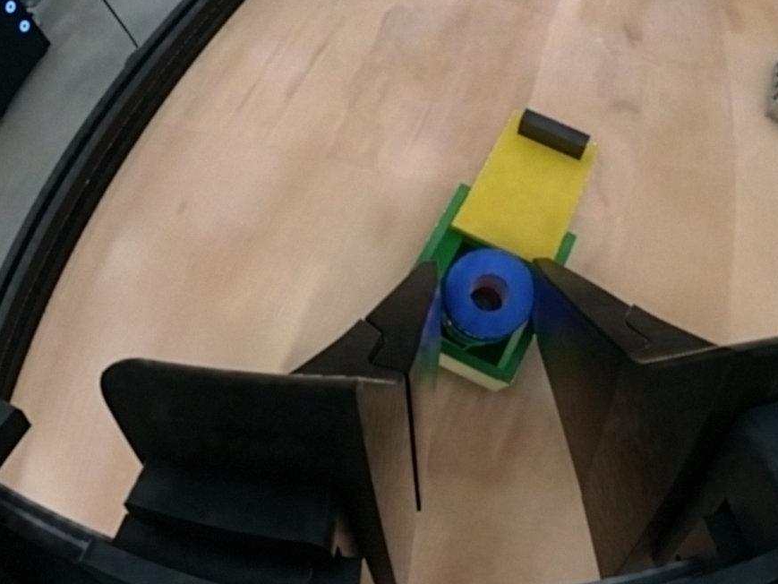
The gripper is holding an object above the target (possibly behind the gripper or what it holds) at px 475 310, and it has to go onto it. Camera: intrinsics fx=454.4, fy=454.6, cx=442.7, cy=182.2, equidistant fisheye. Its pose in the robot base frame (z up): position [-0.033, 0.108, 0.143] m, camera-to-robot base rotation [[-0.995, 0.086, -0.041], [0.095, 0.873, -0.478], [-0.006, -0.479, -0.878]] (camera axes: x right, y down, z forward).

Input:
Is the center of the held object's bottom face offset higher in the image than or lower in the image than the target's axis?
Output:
Lower

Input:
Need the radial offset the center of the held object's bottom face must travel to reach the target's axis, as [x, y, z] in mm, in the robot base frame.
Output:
[1.0, -2.4, 0.0]

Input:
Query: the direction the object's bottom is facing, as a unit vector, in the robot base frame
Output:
[-0.02, -0.06, -1.00]

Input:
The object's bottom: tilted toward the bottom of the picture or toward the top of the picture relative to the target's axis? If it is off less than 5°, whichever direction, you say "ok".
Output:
ok

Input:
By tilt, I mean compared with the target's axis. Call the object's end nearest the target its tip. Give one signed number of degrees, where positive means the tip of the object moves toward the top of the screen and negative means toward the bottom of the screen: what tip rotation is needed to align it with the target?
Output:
-3.8

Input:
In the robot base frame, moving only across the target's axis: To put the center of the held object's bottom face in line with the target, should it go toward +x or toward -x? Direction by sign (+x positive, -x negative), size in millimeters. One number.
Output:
1.0

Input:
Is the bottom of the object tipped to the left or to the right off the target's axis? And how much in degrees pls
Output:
Right, 0.7°
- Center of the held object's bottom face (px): (485, 303)
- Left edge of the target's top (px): (441, 310)
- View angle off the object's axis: 10.5°
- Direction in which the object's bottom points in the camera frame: [0.02, 0.42, 0.91]
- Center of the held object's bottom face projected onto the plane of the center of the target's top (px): (479, 317)
